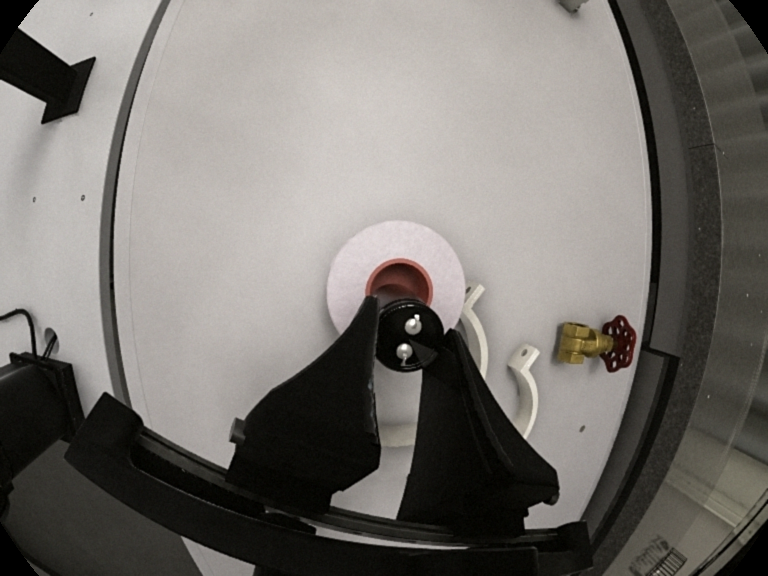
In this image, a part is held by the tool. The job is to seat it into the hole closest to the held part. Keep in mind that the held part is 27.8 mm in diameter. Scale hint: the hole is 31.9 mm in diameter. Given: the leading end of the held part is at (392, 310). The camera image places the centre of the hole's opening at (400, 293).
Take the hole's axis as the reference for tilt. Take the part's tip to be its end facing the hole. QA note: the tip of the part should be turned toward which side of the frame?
Left
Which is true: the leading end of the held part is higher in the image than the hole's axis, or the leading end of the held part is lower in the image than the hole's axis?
lower
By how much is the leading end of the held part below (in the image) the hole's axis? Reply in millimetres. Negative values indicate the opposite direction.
+7.8
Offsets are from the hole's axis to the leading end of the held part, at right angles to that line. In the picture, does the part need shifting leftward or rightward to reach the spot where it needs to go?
It needs shifting rightward.
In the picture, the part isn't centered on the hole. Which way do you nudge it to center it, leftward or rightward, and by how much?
Rightward, 5.4 mm
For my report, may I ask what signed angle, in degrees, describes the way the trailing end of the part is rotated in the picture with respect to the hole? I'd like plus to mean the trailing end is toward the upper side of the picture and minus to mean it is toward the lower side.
-3°
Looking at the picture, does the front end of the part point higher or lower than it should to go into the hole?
higher
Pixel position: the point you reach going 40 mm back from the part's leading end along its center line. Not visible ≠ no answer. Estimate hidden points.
(406, 336)
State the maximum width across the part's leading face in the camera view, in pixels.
55 px
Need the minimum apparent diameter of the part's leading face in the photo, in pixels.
53 px
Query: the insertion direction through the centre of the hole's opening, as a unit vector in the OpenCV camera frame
[-0.18, -0.12, 0.98]
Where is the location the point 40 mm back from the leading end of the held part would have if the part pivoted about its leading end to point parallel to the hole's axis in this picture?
(413, 330)
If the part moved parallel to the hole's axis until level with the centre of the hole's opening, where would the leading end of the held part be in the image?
(389, 308)
